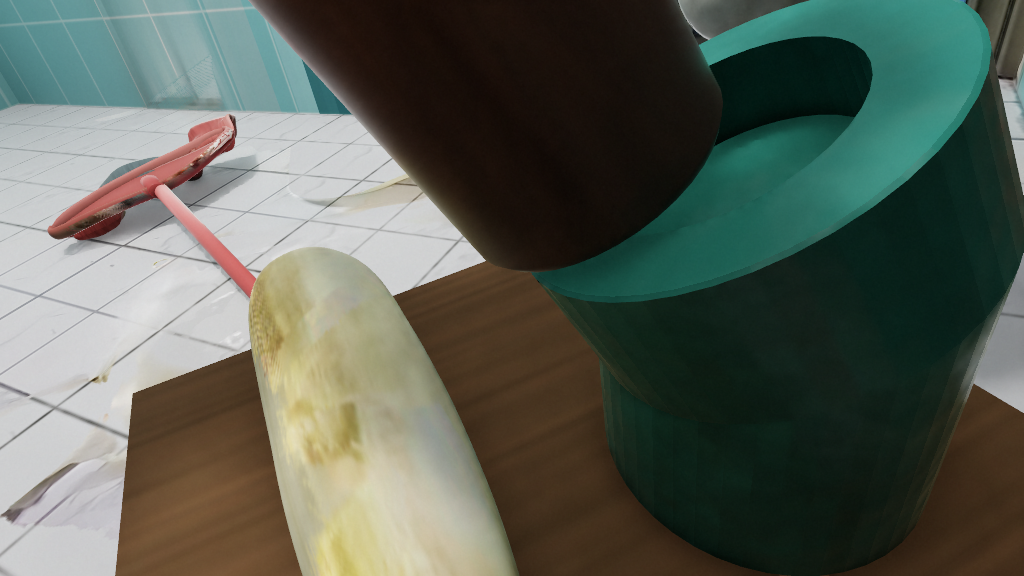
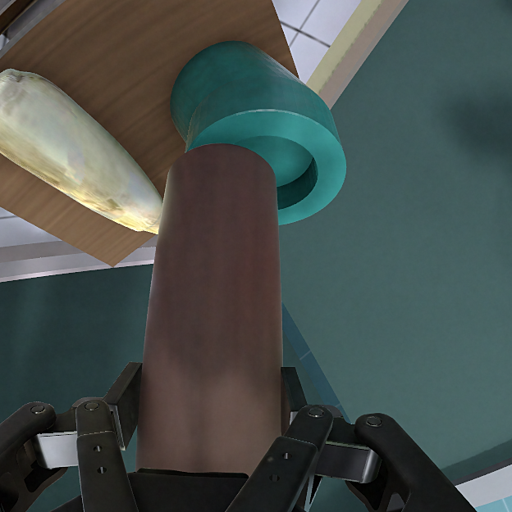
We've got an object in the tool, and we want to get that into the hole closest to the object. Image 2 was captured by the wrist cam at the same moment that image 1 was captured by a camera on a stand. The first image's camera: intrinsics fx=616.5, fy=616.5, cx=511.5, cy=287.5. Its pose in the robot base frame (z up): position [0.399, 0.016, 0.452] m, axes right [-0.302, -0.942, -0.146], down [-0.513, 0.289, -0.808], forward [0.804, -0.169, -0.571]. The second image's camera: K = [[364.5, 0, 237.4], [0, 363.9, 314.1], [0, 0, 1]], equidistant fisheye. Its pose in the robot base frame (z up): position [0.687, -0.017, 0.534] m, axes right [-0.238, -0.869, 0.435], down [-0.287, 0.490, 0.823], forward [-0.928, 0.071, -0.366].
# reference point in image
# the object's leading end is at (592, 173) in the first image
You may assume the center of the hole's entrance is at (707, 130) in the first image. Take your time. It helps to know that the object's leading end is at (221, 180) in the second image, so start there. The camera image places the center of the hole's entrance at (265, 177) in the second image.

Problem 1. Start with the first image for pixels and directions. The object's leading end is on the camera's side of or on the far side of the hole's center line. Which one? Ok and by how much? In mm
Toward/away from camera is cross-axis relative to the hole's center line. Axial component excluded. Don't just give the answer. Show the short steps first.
The first image: leading end at (592, 173), hole at (707, 130)
The second image: leading end at (221, 180), hole at (265, 177)
Let g be the gap along the axis, d the offset away from the first image's camera, and s the offset to the right in the first image
s ≈ -25.8 mm
In the first image it looks 4.1 mm out along the axis: 0.89 g + 0.45 d + 0.05 s = 4.1
In the second image it looks -0.1 mm out along the axis: 0.69 g - 0.72 d + 0.07 s = -0.1
Solving: g = 4.9 mm, d = 2.3 mm
So: 2.3 mm to the far side

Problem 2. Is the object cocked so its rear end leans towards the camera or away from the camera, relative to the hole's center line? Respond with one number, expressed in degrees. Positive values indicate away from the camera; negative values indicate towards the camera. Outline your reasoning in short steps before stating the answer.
If it were straight, the object would be seen about 65° from end-on
It's seen about 62° from end-on
Its rear end leans 65 - 62 = 3° towards the camera, so its leading end points away from the camera
So: -3
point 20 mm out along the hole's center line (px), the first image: (667, 52)
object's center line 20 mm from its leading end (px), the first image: (545, 104)
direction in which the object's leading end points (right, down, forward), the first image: [0.57, 0.63, 0.52]
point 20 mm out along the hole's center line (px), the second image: (266, 201)
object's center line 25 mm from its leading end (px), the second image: (219, 213)
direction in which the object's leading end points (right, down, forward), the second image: [0.02, -0.93, 0.36]
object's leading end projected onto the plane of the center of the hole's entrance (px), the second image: (222, 174)
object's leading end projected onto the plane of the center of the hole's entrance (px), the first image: (603, 188)

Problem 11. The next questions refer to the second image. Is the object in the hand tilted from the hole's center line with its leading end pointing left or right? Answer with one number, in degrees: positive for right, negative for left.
1

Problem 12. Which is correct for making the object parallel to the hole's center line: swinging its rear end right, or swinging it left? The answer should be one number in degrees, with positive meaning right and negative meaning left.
1

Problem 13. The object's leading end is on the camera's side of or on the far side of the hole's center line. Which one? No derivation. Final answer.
camera's side
